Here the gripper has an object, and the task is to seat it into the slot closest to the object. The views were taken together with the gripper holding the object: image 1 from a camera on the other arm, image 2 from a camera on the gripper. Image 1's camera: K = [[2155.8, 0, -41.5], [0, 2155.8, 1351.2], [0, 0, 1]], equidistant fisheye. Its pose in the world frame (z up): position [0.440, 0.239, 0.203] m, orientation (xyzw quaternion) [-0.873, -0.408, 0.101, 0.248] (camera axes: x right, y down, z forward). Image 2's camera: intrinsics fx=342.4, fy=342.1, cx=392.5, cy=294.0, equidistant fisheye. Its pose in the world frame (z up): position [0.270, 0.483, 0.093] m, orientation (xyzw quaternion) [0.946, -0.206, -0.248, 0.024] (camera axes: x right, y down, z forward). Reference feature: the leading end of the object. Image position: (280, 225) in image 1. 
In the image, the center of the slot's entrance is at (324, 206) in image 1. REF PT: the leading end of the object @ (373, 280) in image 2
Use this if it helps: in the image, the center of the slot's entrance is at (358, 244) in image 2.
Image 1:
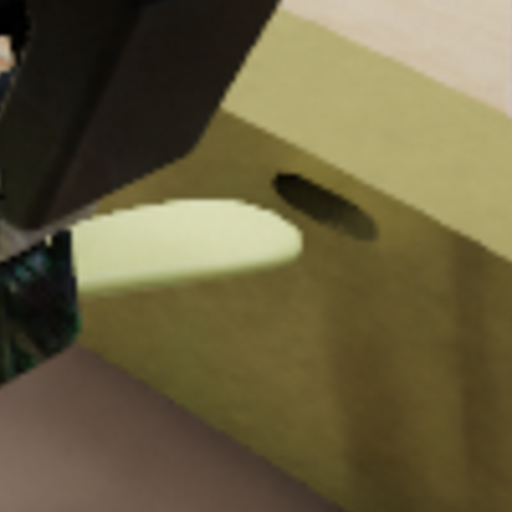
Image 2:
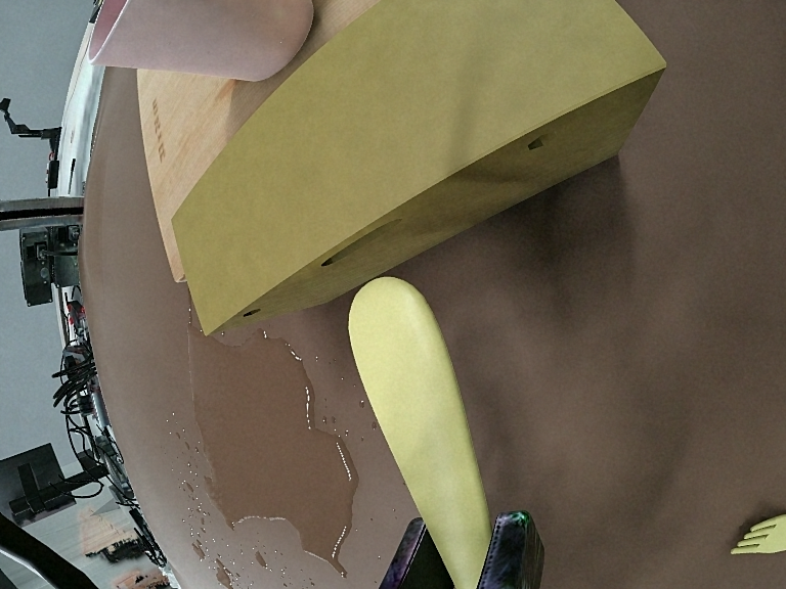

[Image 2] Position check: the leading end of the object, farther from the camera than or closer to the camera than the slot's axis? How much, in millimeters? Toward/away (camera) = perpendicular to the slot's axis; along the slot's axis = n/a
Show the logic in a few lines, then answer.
Image 2: leading end at (373, 280), slot at (358, 244)
Image 1: leading end at (280, 225), slot at (324, 206)
Let g be the gap along the axis, d the offset away from image 2's camera, and s the offset to the right in image 2
s ≈ -0.3 mm
In image 2 it looks 9.0 mm out along the axis: 0.97 g + 0.23 d = 9.0
In image 1 it looks 8.1 mm out along the axis: 0.72 g + 0.66 d - 0.23 s = 8.1
Solving: g = 8.6 mm, d = 2.8 mm
=> 2.8 mm farther
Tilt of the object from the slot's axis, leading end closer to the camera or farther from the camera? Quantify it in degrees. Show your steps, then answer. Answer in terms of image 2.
Leading end at (373, 280)
50 mm back along its center line: (442, 485)
If it were straight, that would be at (456, 467)
The difference has a component of 13.0 px closer to the camera
At about 1.92 px/mm, that's 13.0 / 1.92 = 6.8 mm
Its tail end leans asin(6.8 / 50) = 8° that way, so its leading end points farther from the camera
=> 8° farther
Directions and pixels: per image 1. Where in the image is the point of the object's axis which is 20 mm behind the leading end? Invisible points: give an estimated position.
(197, 239)
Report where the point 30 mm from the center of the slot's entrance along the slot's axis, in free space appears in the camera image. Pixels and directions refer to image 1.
(198, 252)
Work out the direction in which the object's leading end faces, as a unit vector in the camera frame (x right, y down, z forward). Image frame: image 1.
[0.75, -0.45, 0.48]
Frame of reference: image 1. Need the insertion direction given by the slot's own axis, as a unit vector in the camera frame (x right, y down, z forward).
[0.76, -0.54, 0.35]
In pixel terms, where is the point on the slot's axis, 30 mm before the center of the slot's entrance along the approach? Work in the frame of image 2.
(412, 367)
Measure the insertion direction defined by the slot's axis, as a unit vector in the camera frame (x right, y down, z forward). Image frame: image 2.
[-0.40, -0.91, 0.06]
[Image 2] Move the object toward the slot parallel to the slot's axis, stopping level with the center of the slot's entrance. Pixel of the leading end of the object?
(358, 247)
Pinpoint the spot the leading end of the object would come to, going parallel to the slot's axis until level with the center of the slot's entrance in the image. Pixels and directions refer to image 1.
(315, 213)
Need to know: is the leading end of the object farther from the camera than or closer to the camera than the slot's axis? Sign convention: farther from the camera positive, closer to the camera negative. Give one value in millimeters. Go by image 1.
2.7
